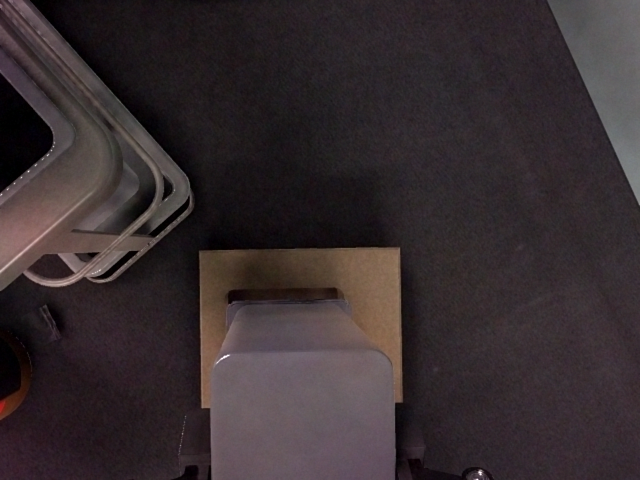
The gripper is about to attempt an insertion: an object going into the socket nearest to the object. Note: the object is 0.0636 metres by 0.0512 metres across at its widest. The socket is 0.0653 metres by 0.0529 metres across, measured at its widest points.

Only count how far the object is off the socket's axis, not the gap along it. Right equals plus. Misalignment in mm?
1.2 mm
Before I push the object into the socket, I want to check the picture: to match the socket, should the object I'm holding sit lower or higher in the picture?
higher
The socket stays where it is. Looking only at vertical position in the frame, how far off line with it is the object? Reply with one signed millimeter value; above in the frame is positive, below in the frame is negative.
-2.3 mm
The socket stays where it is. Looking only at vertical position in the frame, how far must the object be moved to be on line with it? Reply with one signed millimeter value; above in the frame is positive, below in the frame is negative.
+2.3 mm
